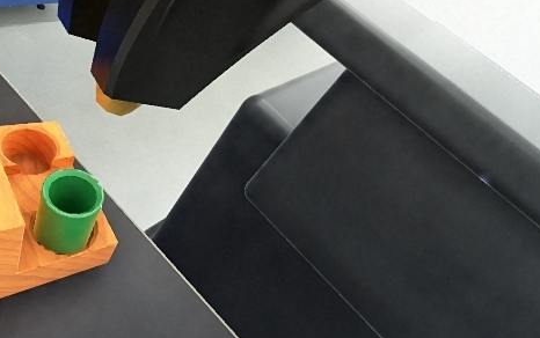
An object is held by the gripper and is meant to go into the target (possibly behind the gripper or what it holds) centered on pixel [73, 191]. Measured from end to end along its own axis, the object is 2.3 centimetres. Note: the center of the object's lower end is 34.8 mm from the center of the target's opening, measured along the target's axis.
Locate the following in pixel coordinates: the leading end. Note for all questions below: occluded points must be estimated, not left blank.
(112, 103)

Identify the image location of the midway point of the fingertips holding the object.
(121, 62)

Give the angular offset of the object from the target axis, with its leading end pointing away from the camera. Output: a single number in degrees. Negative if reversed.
-4

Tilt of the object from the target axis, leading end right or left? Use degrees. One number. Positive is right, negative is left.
-7

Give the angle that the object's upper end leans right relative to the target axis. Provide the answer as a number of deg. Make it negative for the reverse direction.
7
